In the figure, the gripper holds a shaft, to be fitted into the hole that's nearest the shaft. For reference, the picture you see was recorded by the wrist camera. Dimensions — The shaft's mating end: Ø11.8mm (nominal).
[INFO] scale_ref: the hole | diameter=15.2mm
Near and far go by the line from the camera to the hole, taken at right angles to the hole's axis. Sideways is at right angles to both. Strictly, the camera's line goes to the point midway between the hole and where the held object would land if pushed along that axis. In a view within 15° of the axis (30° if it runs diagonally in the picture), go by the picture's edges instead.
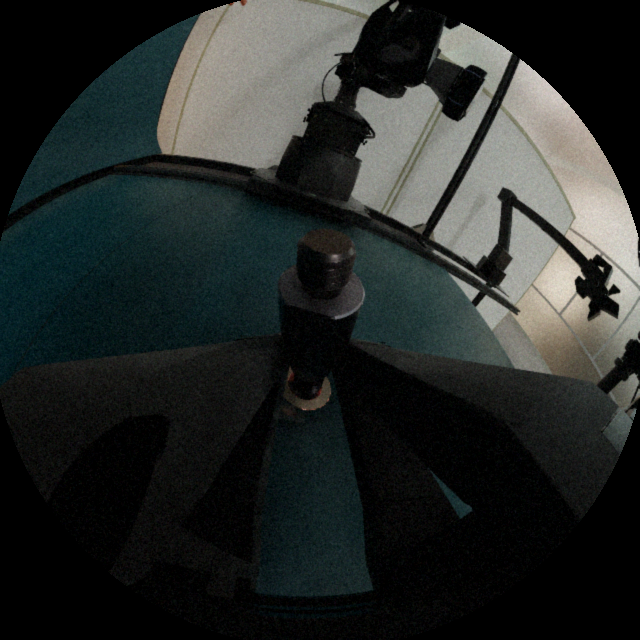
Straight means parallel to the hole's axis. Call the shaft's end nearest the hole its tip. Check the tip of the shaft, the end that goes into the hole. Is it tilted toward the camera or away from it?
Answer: Away from it
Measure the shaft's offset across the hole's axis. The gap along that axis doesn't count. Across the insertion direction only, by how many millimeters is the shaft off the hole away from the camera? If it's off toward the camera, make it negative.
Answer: -1.9 mm
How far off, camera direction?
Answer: 1.9 mm too close to the camera.
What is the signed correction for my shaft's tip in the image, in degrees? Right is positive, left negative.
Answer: -9.8°
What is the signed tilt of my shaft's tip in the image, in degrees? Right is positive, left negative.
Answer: 9.8°
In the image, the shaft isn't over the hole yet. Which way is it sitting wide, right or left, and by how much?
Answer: Right, 1.1 mm
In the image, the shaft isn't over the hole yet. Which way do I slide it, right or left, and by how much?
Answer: Left, 1.1 mm
